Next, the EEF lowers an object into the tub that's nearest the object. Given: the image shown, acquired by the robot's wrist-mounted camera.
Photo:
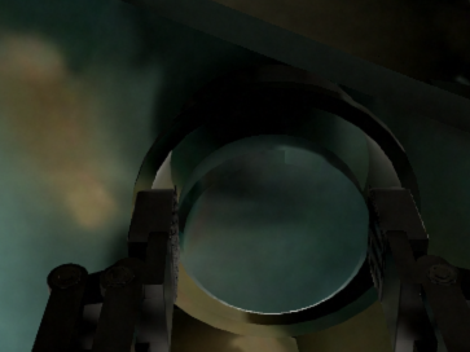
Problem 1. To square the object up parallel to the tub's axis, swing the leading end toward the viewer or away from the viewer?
Away
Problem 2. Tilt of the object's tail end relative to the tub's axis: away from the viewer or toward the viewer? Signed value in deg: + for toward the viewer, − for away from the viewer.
-2.0
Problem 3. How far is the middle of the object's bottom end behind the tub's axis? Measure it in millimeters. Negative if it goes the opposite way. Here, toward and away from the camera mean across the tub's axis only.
-8
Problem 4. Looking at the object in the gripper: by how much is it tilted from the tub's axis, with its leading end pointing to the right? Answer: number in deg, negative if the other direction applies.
0.2
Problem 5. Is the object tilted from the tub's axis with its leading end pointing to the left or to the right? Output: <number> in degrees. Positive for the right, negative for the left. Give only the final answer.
0.2
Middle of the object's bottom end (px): [270, 212]
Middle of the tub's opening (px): [275, 220]
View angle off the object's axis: 34.6°
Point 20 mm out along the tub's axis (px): [281, 270]
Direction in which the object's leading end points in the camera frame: [0.01, -0.37, 0.93]
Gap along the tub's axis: 8 mm
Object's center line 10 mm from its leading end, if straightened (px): [273, 237]
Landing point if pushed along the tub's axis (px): [268, 194]
